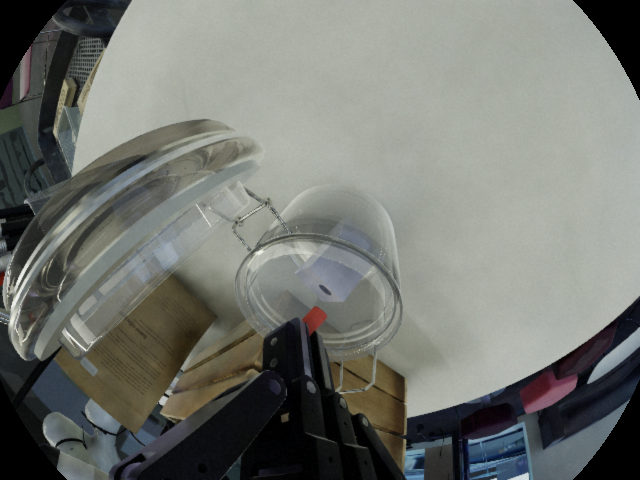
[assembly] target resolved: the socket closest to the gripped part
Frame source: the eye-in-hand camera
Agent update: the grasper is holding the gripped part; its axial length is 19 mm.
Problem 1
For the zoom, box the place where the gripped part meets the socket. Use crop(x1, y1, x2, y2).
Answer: crop(290, 250, 390, 350)
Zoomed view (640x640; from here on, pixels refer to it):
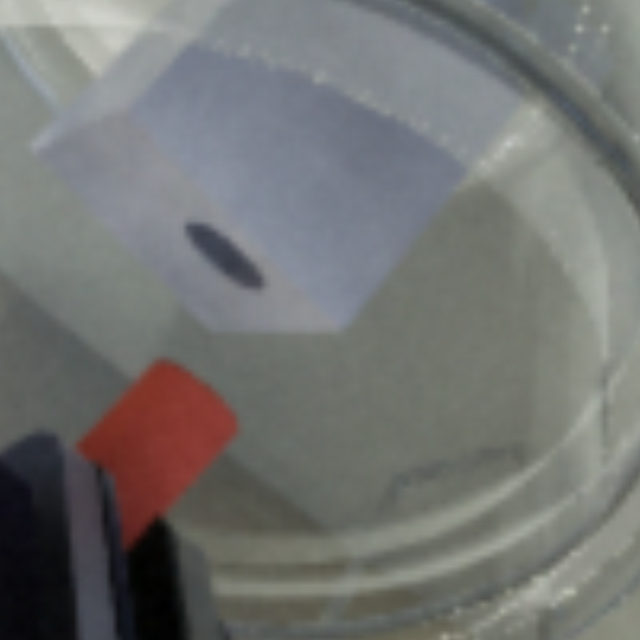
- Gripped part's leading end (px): (200, 392)
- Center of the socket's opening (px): (225, 256)
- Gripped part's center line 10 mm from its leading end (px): (124, 479)
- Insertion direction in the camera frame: [0.63, -0.65, 0.43]
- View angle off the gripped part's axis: 78°
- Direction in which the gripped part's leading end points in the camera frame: [0.64, -0.65, 0.42]
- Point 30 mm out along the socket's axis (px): (22, 485)
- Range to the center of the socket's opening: 15.2 cm
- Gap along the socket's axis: 0.0155 m
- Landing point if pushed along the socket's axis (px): (310, 261)
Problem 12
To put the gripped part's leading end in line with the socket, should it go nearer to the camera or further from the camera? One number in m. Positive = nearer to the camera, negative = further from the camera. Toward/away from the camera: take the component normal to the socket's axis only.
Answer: -0.0154
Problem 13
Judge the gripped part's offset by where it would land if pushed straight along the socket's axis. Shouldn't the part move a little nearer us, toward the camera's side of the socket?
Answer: No
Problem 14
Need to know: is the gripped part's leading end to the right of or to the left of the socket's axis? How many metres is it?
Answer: 0.0064 m right
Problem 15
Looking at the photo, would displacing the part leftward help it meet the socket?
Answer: Yes
